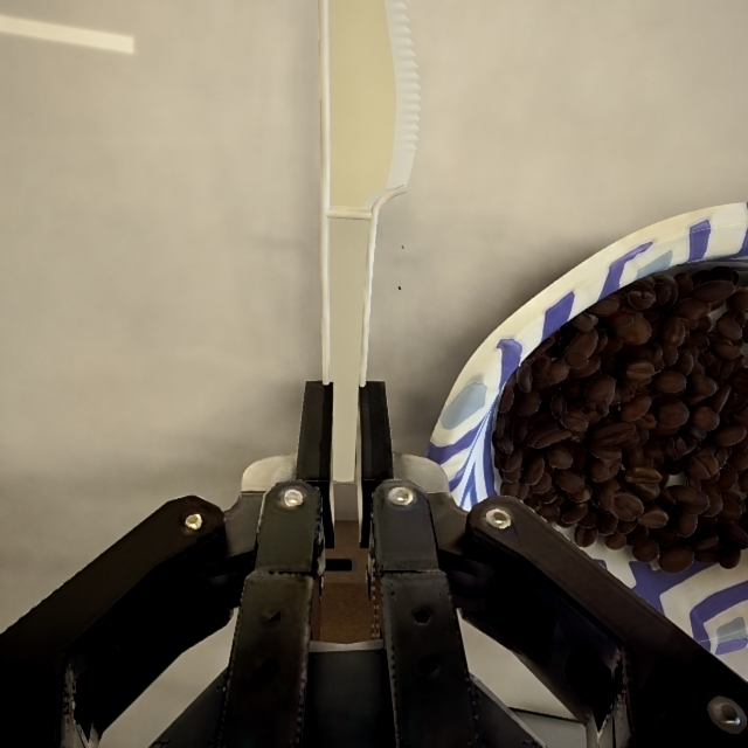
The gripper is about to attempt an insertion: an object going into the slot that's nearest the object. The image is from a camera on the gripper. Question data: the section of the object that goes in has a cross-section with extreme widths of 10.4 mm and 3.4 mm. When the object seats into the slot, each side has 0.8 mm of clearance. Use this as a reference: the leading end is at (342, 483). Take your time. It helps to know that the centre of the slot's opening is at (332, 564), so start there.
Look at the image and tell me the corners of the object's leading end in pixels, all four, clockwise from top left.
(325, 478), (359, 480), (359, 488), (324, 486)

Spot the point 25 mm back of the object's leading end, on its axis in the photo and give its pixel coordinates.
(343, 416)

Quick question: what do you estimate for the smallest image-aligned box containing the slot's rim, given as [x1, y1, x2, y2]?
[313, 558, 352, 571]

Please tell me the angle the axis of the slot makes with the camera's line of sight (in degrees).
45

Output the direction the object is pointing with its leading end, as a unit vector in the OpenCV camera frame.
[-0.04, 0.79, 0.61]

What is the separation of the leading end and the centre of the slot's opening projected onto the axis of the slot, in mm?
35.0

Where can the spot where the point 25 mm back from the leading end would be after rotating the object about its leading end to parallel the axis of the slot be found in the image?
(345, 408)

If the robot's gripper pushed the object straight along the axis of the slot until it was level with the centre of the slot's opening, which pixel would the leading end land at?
(337, 574)

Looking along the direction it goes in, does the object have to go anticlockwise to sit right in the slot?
Yes

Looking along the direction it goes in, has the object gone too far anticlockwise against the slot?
No

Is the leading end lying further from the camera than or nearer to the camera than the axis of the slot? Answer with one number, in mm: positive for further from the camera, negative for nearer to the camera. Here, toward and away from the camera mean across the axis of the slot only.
-3.8

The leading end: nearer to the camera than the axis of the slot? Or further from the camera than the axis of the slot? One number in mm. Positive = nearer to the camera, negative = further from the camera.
3.8

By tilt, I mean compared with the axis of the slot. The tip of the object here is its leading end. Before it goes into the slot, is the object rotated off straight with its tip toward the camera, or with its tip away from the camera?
It's rotated with its tip away from the camera.

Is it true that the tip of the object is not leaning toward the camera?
Yes

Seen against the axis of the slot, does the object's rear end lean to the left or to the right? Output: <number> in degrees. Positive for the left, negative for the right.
1

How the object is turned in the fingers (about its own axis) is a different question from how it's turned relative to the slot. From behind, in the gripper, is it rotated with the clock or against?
with

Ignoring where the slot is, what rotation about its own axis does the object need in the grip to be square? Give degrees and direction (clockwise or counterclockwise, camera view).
6° counterclockwise
